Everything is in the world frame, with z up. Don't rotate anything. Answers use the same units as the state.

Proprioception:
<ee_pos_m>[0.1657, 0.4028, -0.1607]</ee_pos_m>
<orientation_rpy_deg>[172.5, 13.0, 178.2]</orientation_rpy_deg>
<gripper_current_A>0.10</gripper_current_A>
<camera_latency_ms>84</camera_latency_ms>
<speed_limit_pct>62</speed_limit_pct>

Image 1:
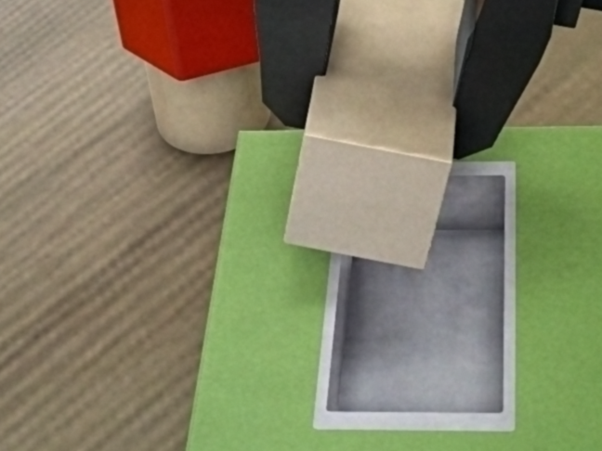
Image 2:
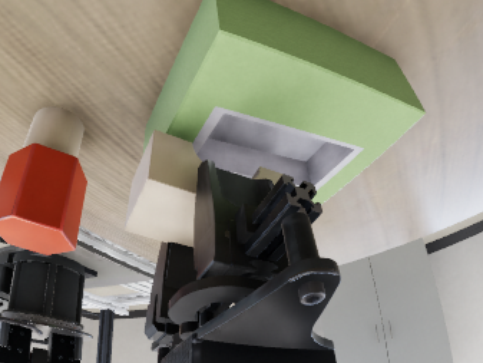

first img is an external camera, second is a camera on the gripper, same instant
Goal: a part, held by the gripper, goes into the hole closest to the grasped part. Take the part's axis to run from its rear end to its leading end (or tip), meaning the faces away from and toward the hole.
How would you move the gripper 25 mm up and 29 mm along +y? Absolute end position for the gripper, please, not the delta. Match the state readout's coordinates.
[0.1657, 0.4318, -0.1357]
